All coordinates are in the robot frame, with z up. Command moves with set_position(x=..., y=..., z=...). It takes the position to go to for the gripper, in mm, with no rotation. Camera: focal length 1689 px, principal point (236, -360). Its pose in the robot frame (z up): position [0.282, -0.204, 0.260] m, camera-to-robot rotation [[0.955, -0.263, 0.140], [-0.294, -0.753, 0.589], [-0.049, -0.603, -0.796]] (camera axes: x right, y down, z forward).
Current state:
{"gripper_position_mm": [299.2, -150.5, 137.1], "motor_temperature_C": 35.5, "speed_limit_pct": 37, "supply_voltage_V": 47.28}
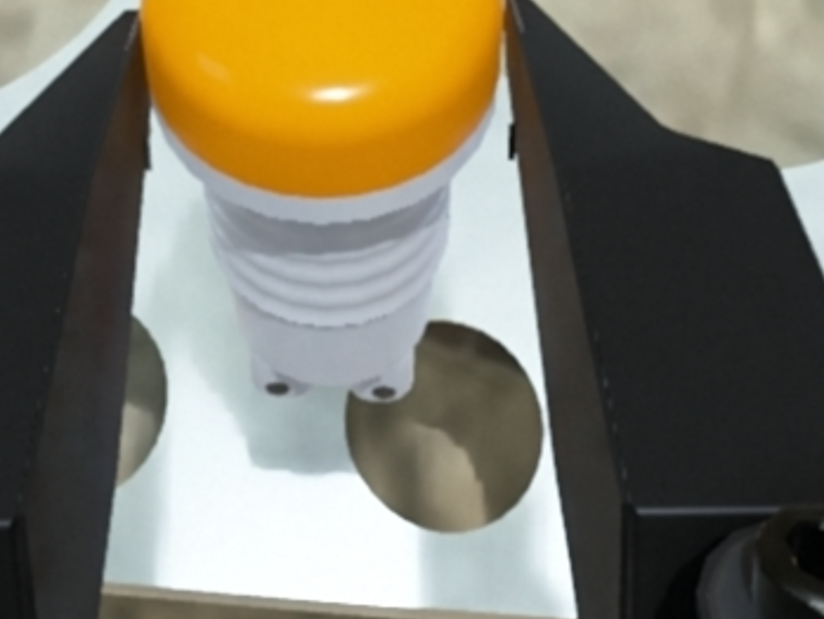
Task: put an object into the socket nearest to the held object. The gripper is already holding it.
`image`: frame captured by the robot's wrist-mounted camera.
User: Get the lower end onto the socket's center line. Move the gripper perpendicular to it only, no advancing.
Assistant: set_position(x=311.1, y=-152.6, z=137.1)
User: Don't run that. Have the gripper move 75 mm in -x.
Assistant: set_position(x=224.2, y=-150.5, z=137.1)
